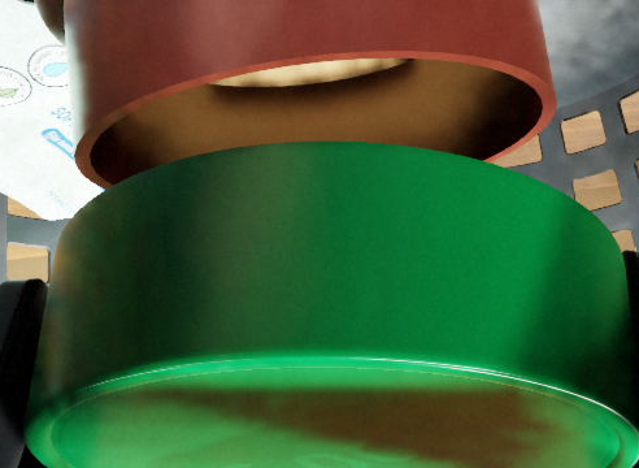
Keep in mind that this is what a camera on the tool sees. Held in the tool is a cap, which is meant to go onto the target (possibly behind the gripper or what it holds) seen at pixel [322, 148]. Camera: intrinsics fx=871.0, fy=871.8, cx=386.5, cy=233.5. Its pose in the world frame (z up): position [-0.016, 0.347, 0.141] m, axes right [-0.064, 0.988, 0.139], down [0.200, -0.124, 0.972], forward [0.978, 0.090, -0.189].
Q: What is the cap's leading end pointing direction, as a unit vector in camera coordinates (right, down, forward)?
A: [0.00, -0.87, 0.49]
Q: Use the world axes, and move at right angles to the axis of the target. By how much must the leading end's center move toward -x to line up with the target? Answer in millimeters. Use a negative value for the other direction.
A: 1
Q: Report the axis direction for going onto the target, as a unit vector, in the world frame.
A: [0.00, 0.00, -1.00]
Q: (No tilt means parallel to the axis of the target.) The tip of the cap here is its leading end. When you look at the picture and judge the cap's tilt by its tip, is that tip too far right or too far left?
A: The tip is too far right.
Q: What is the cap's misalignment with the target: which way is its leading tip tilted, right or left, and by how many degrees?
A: Right, 8 degrees
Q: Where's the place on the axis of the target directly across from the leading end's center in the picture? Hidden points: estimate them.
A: [341, 298]
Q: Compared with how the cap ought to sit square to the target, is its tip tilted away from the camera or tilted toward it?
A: Away from the camera
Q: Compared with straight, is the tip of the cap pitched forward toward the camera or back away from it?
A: The tip is pitched back away from the camera.
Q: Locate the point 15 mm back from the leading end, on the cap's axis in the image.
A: [340, 418]
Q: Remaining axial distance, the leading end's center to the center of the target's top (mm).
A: 19 mm
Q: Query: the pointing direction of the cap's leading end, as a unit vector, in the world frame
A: [0.30, 0.15, -0.94]
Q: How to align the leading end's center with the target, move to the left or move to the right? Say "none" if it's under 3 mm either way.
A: none
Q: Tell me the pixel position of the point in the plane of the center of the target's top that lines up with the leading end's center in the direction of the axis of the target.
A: [323, 150]
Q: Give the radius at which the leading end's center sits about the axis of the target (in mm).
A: 1 mm
